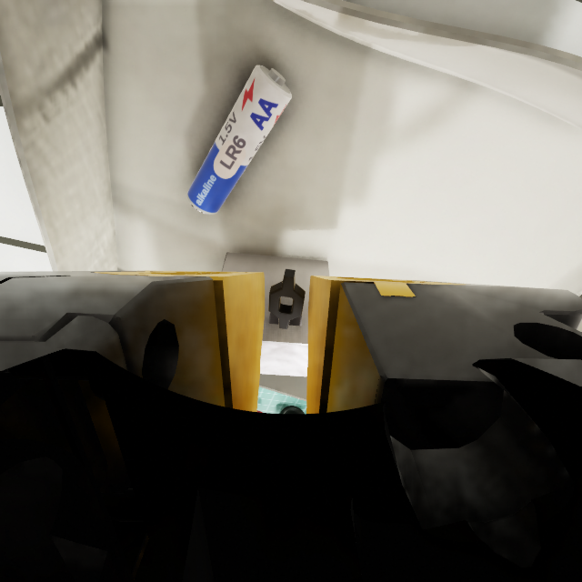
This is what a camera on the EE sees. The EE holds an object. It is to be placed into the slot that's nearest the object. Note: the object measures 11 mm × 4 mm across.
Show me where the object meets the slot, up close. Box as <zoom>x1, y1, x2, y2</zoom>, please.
<zoom>210, 250, 340, 380</zoom>
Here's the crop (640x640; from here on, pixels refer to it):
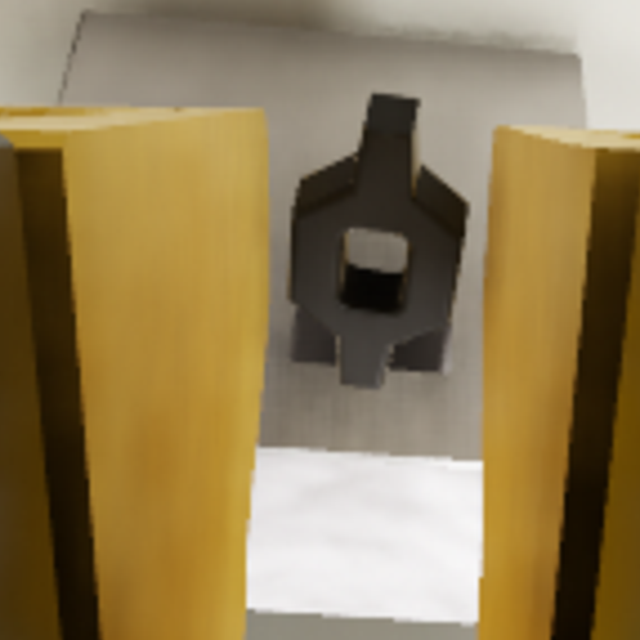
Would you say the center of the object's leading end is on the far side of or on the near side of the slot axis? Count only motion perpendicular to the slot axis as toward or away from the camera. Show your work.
Leading end at (363, 369), slot at (371, 340)
Gap along the axis ≈ 5.1 mm
Pushed straight in, it lands at (357, 413)
Its miss has a component of 74.2 px to the near side
Scale that way ≈ 10.45 px/mm
Offset = 74.2 / 10.45 = 7.1 mm
=> near side
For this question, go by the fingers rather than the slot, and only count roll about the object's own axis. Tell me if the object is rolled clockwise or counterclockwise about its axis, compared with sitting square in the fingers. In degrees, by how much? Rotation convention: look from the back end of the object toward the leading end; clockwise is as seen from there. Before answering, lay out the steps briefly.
Across its leading end, its midline runs from (340, 365) to (386, 372)
Square in the fingers, that would run from (340, 367) to (386, 370)
So it's rolled about 6° clockwise
=> 6 deg clockwise
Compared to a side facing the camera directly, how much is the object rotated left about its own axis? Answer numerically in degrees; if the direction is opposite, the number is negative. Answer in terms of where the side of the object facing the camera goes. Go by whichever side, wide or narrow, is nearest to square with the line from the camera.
3
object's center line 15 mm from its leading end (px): (380, 219)
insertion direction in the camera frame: [-0.10, 0.71, 0.70]
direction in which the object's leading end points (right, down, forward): [-0.09, 0.72, 0.69]
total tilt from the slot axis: 1 deg
